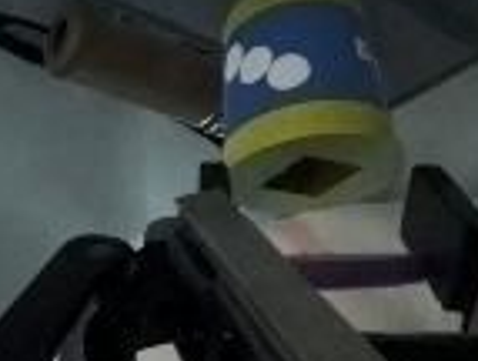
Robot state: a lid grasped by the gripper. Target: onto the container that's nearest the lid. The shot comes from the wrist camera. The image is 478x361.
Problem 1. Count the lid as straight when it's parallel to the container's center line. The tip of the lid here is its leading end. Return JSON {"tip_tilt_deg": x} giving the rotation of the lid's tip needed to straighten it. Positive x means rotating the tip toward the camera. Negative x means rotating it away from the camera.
{"tip_tilt_deg": -19}
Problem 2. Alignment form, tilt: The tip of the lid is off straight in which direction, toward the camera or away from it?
The tip is off straight by 19° toward the camera.
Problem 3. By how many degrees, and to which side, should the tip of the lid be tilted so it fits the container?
5° to the left
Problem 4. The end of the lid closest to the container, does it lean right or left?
It leans right.
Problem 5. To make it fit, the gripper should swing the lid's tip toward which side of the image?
Left
